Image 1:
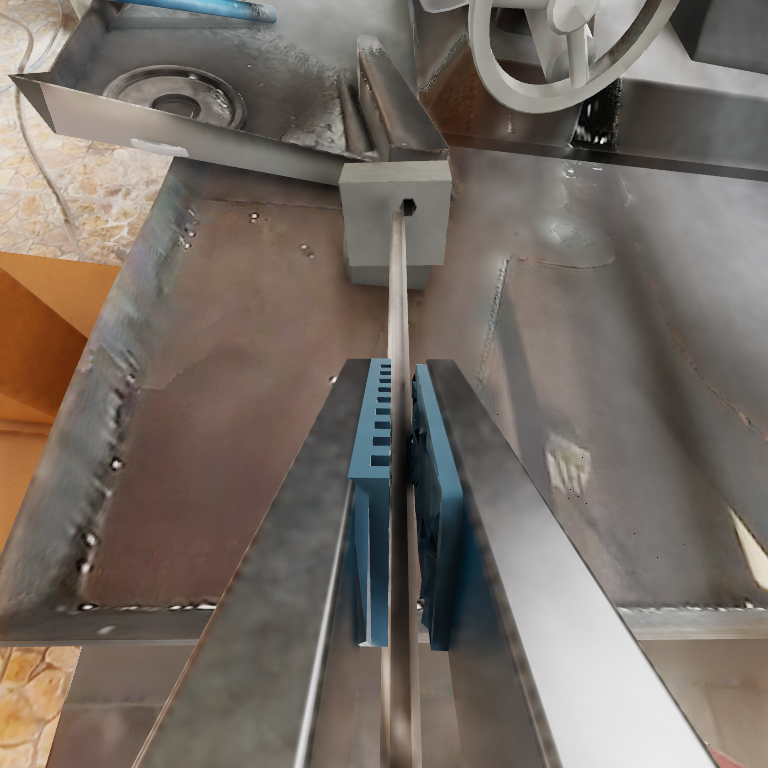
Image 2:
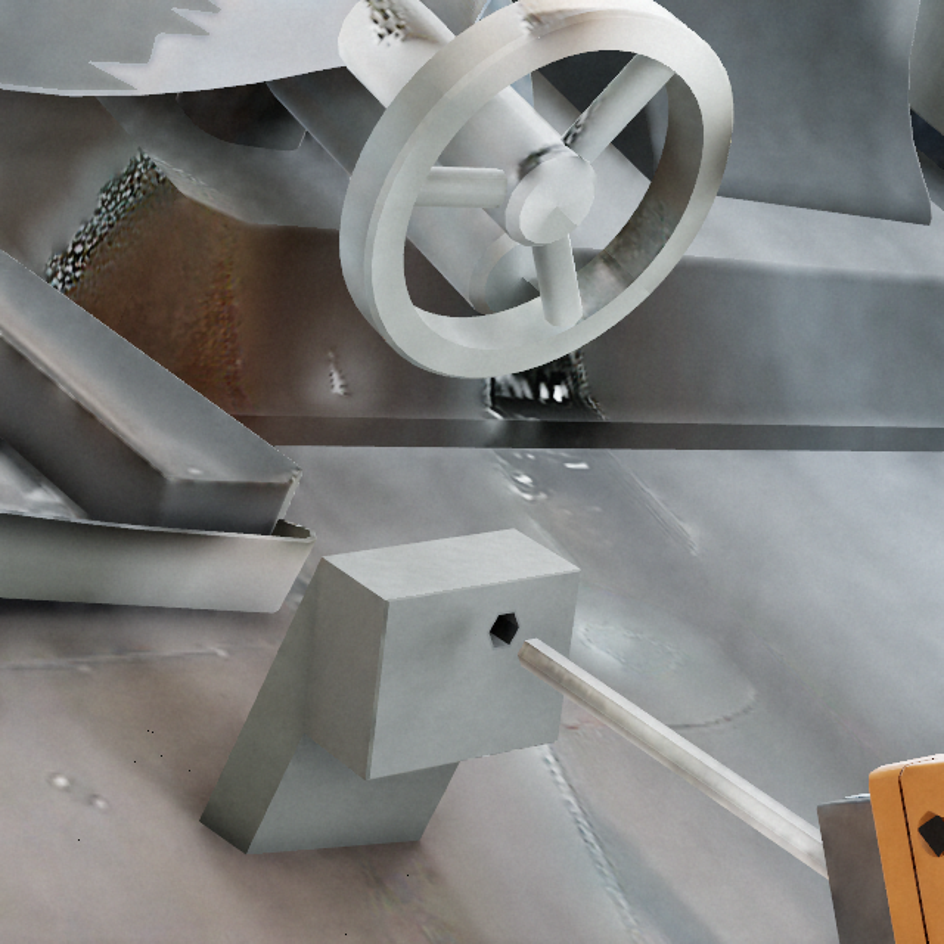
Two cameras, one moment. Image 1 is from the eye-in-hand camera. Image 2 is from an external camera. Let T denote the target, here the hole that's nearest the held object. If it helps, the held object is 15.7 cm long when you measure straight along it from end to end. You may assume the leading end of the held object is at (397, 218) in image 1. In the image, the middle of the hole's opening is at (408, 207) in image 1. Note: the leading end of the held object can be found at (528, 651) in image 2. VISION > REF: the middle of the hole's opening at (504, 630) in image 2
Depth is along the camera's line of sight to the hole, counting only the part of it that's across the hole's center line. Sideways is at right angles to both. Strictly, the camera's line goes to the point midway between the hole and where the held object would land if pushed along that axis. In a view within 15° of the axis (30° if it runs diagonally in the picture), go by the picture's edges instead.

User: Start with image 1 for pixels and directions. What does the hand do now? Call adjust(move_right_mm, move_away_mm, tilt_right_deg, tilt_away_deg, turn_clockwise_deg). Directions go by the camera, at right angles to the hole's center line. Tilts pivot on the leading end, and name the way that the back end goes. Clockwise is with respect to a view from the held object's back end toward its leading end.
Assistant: adjust(4.2, 1.8, -1, -2, 0)
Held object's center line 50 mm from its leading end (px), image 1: (398, 297)
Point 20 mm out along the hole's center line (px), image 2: (565, 670)
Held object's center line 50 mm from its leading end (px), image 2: (698, 768)
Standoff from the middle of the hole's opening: 13.5 mm
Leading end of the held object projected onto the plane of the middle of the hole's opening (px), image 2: (487, 624)
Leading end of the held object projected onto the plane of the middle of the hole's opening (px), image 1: (398, 203)
